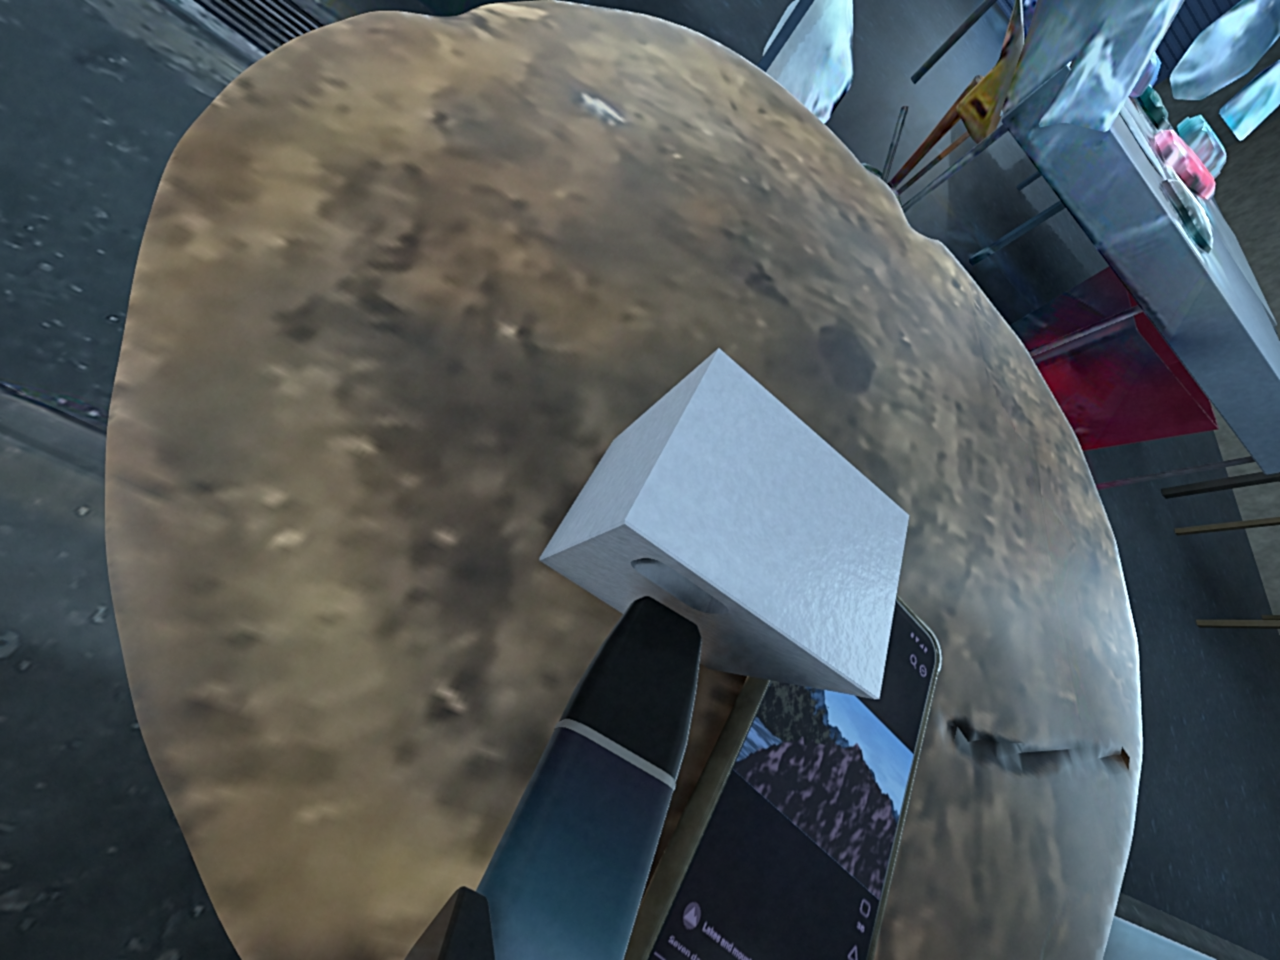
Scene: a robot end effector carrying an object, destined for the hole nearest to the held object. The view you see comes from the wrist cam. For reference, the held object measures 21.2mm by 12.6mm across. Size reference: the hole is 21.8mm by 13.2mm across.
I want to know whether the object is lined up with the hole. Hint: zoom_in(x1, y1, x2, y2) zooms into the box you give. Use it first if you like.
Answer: zoom_in(290, 330, 920, 960)
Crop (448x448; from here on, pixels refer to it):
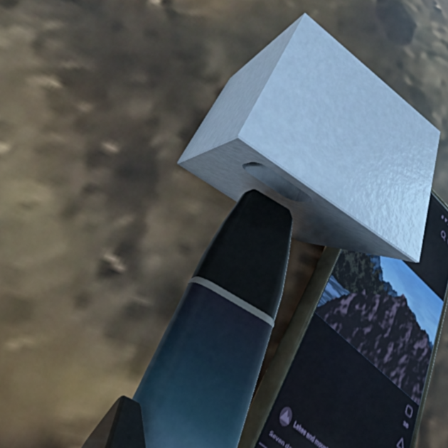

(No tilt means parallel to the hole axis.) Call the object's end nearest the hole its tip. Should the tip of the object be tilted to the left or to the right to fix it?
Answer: The tip should be tilted to the right.

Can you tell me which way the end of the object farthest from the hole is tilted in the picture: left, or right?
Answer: Right

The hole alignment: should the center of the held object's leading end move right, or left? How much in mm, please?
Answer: 0 mm

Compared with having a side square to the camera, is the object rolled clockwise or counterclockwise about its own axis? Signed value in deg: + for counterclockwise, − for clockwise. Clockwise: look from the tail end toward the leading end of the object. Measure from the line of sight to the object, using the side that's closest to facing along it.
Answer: -16

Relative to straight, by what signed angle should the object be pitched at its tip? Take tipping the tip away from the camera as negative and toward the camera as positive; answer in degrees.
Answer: +11°

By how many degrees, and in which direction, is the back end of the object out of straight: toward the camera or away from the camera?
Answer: 11°, toward the camera

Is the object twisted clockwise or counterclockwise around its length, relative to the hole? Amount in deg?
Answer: Counterclockwise, 12°

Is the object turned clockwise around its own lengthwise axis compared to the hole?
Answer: No

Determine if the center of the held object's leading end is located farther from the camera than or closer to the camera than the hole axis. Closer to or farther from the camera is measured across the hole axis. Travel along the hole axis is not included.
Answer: Farther

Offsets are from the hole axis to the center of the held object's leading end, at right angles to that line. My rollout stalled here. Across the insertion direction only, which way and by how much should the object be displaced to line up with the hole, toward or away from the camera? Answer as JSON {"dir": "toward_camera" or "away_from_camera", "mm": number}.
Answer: {"dir": "toward_camera", "mm": 2}

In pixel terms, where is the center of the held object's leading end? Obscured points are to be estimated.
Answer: (269, 201)

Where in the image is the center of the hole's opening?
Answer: (276, 182)

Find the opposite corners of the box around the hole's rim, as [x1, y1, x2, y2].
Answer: [242, 161, 311, 201]

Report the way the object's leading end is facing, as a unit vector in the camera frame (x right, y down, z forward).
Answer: [0.38, -0.67, 0.63]

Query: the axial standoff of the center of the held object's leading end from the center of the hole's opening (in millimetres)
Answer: 5 mm

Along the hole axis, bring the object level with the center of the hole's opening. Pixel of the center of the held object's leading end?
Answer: (276, 185)

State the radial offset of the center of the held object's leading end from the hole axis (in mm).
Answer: 2 mm

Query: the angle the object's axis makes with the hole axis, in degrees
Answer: 11°
